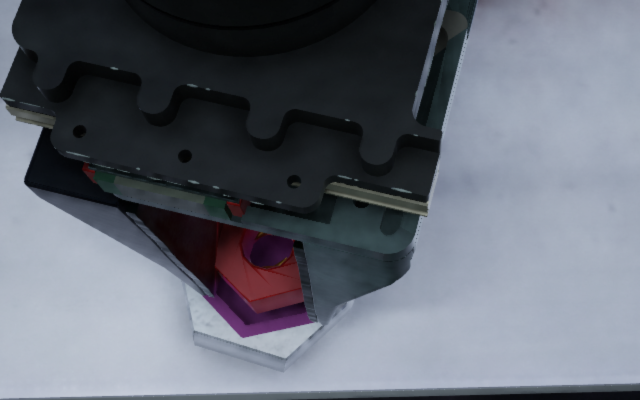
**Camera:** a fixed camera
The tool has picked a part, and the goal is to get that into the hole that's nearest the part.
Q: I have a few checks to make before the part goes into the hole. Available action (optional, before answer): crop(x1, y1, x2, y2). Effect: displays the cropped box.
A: crop(160, 130, 390, 360)
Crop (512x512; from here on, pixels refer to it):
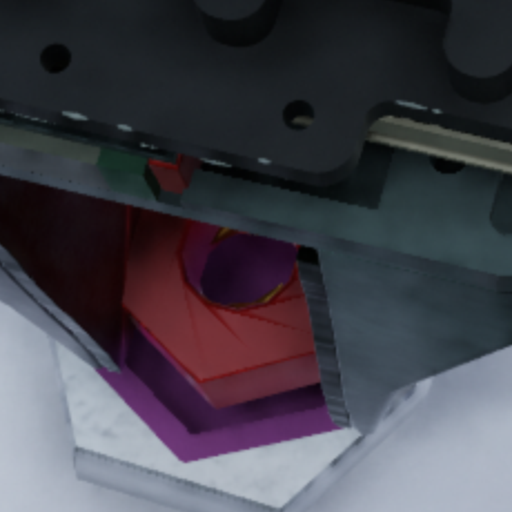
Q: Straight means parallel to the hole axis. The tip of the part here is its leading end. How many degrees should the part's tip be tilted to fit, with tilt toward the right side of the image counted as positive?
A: -10°
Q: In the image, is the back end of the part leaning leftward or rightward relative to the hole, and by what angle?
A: Leftward, 10°
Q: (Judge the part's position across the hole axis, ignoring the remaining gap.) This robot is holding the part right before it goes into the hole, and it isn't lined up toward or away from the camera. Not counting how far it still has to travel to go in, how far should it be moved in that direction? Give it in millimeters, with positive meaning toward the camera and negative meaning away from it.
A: +1.9 mm
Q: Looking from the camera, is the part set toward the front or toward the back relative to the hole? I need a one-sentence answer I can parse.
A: It is set toward the back.
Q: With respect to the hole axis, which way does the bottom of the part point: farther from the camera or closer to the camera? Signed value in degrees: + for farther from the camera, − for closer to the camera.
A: 4
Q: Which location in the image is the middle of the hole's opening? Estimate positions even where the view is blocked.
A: (233, 309)
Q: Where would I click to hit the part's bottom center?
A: (255, 282)
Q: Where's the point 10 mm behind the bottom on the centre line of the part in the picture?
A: (244, 260)
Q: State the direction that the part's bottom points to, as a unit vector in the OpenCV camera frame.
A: [0.09, 0.32, 0.94]
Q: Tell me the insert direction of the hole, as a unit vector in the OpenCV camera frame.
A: [-0.08, 0.37, 0.92]
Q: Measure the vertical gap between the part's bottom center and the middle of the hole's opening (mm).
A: 5.5 mm
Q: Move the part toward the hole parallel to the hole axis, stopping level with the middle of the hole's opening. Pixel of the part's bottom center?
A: (253, 297)
